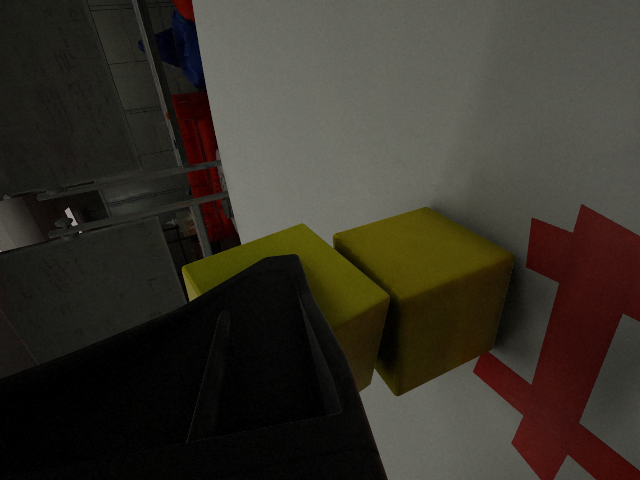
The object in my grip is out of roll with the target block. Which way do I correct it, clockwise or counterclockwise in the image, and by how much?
Counterclockwise, by 8°.

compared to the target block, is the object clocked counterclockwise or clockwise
clockwise

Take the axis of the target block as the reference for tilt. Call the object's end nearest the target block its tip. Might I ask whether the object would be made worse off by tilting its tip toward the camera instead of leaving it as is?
No

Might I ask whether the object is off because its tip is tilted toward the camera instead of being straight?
No

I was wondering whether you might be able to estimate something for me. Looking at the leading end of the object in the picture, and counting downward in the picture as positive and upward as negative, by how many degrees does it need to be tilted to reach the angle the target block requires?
+7°

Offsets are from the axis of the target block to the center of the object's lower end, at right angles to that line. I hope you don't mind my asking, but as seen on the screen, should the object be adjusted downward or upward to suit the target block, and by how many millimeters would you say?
Downward, 7.0 mm
